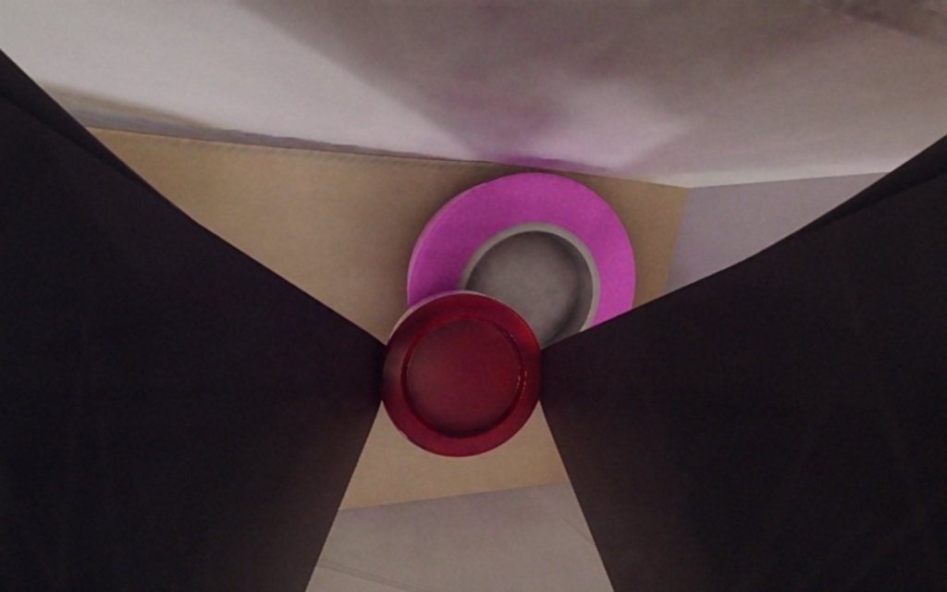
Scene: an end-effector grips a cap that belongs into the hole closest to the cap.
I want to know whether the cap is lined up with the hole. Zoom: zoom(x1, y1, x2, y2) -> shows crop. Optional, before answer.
zoom(240, 80, 750, 590)
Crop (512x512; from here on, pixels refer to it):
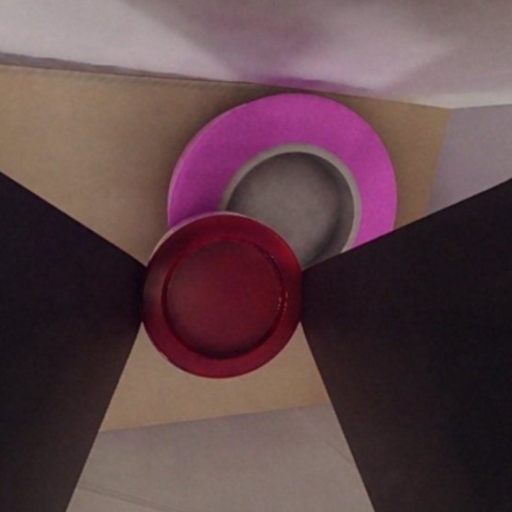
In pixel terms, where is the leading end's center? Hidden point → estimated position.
(218,282)
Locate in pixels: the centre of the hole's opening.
(291,222)
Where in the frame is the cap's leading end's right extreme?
(286,276)
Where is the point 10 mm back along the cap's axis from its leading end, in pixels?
(222,291)
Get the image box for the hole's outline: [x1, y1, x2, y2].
[223, 151, 354, 285]
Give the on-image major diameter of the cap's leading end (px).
144
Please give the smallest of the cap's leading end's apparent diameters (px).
138
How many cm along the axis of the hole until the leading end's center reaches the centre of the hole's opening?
0.54 cm
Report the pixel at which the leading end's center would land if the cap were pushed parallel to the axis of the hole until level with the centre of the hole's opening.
(216,274)
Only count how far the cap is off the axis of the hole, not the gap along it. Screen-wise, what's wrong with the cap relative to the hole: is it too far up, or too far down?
It's too far down on the screen.
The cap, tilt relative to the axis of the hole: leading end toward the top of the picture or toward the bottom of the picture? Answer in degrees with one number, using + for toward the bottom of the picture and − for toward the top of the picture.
13
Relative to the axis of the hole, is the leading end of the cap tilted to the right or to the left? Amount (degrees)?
3° right
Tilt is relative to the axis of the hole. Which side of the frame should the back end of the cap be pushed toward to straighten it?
Right
